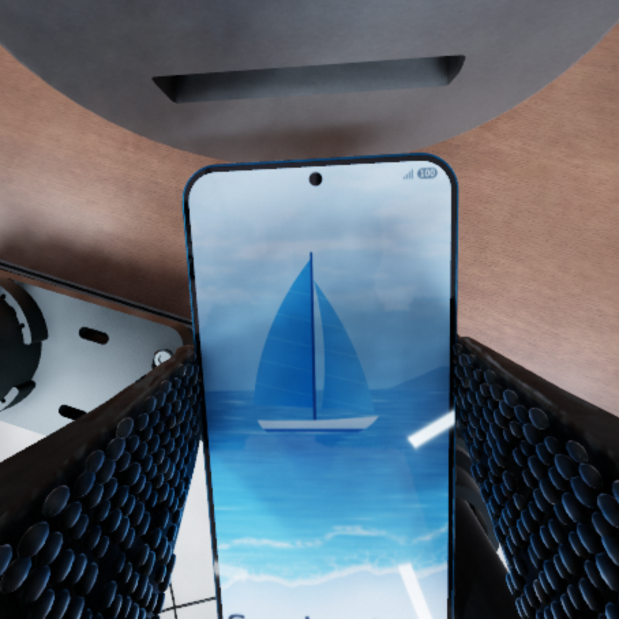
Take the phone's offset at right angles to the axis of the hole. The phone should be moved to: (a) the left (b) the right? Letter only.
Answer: a

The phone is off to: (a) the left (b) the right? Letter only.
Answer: b

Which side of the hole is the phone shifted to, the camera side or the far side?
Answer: The far side, 3 mm.

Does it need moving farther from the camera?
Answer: No.

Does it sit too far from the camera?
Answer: Yes.

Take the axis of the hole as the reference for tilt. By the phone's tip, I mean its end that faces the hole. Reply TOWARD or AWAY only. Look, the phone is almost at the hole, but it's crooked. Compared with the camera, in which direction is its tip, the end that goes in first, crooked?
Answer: TOWARD

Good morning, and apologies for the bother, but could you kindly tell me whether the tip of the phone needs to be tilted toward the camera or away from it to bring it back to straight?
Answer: Away

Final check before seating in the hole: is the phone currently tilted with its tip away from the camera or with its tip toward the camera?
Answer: It is tilted with its tip 6.8° toward the camera.
